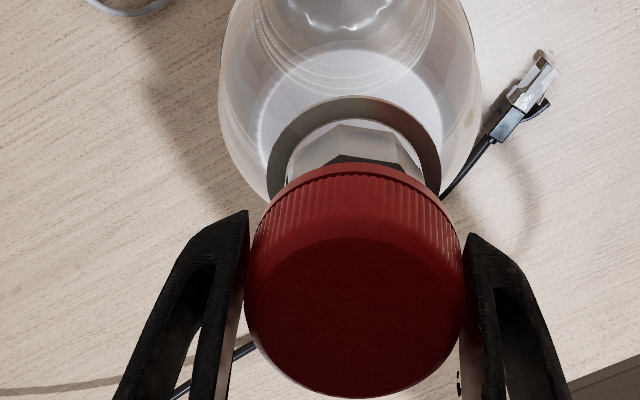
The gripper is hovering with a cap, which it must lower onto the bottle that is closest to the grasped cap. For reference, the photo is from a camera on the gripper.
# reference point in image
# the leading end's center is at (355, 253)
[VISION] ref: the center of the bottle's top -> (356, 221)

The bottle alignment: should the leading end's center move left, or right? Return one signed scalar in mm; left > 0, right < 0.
0
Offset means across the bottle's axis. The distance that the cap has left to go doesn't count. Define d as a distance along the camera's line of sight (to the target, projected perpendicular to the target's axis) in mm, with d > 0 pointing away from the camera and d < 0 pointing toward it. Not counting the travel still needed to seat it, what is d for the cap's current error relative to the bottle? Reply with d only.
-3
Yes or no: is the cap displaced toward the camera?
Yes
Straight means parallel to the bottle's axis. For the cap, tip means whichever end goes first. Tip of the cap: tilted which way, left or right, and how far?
3° to the right
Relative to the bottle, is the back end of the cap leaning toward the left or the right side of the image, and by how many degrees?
Toward the left side, 3 degrees
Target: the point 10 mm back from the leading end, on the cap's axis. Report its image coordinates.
(354, 291)
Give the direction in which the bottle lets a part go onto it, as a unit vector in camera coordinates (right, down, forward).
[0.01, -0.47, 0.89]
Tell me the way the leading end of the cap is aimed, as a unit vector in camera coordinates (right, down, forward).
[0.07, -0.47, 0.88]
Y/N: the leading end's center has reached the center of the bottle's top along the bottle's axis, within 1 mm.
No
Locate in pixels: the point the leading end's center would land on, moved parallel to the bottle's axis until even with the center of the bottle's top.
(353, 204)
